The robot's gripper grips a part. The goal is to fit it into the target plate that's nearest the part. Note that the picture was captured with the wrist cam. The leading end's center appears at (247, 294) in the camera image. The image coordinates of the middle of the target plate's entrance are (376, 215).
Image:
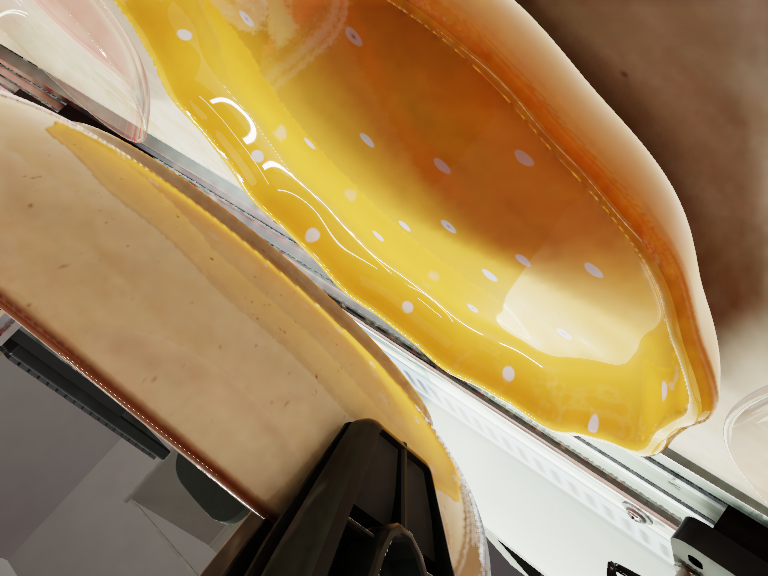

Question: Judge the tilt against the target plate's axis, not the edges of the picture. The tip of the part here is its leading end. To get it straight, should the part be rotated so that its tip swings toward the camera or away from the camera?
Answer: Toward the camera
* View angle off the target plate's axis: 72.7°
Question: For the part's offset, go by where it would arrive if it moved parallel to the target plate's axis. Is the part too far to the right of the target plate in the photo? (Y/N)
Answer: N
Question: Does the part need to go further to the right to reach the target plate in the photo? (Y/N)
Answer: Y
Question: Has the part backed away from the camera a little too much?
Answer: No
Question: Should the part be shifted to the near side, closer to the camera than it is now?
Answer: No
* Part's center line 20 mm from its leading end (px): (189, 361)
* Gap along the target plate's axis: 43 mm
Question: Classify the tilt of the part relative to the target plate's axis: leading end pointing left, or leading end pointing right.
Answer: Left
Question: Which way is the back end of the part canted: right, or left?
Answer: It's canted right.
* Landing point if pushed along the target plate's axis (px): (366, 166)
